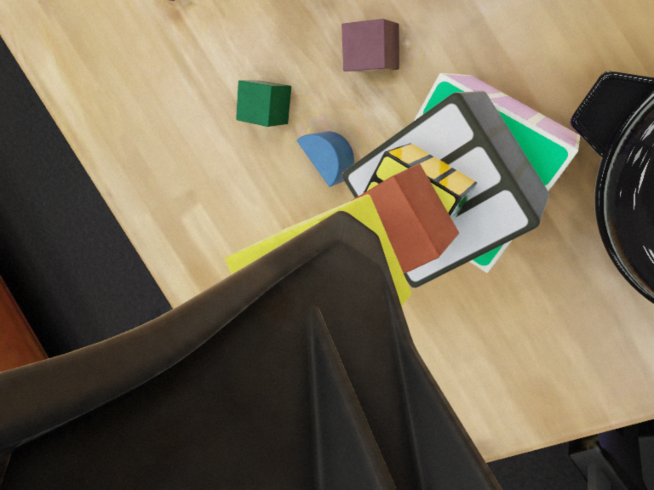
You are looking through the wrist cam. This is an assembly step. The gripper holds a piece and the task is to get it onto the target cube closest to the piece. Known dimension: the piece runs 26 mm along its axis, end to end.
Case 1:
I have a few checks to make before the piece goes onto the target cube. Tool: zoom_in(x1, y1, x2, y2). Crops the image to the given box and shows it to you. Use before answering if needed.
zoom_in(270, 110, 510, 350)
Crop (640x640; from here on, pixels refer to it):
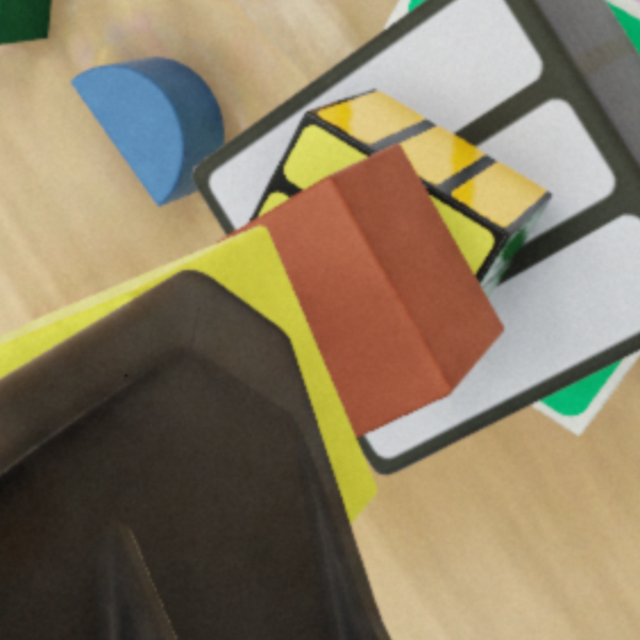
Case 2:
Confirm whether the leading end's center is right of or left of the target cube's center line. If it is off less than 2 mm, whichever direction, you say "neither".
neither
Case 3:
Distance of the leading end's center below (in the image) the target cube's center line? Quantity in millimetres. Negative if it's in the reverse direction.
-0.3
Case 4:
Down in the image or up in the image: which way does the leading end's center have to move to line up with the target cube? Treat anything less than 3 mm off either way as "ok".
ok
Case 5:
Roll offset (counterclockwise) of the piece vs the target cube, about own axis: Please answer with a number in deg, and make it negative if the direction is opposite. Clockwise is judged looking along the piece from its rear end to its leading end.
-7
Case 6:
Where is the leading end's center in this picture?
(203, 400)
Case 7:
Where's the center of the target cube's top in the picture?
(289, 338)
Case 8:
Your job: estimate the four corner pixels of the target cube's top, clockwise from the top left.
(138, 287), (327, 173), (454, 395), (254, 488)
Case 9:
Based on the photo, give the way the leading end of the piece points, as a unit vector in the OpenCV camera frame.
[0.44, -0.28, 0.85]
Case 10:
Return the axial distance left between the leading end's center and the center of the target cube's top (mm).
22.4
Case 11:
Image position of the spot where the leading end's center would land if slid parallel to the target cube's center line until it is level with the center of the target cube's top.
(290, 336)
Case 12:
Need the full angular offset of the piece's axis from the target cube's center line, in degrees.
0
